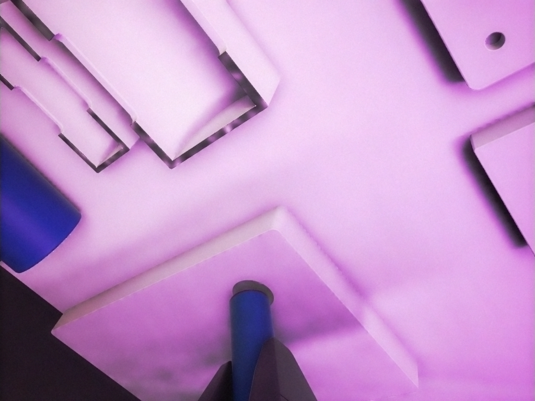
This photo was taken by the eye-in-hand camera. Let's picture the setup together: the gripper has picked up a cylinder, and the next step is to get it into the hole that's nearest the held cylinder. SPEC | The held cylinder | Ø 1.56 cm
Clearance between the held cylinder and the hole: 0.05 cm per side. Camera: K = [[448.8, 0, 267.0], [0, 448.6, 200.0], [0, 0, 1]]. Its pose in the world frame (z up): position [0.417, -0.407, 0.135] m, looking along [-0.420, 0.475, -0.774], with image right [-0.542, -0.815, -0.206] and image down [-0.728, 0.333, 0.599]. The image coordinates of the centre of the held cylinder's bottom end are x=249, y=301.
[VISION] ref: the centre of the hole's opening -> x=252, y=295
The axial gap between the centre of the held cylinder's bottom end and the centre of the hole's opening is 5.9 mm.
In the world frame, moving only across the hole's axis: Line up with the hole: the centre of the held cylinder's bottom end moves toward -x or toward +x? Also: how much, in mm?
-x, 2.4 mm
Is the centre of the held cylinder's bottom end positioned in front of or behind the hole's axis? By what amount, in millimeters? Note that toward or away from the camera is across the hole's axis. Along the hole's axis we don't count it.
in front, 2.9 mm
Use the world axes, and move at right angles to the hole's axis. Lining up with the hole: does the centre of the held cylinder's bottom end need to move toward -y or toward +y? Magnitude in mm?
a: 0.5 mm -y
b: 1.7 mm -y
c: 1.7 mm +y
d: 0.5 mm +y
c
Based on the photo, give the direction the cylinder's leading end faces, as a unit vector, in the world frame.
[0.17, 0.25, -0.95]
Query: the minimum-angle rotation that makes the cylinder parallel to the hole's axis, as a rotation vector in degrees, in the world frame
[-15, 10, 0]
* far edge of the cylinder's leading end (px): x=245, y=314
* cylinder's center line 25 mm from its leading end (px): x=254, y=359
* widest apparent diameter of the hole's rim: 42 px
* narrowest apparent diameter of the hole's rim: 27 px
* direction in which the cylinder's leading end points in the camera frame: [-0.10, -0.61, 0.79]
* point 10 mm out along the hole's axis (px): x=246, y=315
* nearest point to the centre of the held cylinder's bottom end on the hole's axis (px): x=249, y=306
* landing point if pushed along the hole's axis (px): x=252, y=290
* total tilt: 18°
